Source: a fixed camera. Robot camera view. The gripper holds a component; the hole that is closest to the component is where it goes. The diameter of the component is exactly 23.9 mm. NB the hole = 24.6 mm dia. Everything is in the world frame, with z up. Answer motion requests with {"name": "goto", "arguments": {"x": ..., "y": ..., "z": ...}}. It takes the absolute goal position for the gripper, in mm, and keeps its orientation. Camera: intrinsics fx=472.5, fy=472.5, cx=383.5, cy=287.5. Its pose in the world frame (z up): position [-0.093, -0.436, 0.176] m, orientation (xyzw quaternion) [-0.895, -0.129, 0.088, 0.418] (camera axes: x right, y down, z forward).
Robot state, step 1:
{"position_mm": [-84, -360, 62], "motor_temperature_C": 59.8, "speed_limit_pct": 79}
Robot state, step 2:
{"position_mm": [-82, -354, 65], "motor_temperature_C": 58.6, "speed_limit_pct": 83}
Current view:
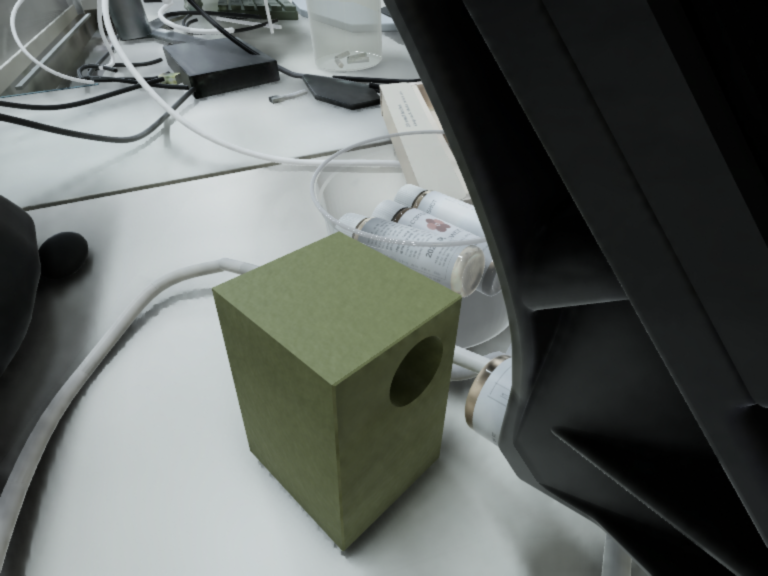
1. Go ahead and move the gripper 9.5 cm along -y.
{"name": "goto", "arguments": {"x": -82, "y": -449, "z": 65}}
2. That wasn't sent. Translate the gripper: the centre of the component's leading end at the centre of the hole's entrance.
{"name": "goto", "arguments": {"x": -103, "y": -352, "z": 64}}
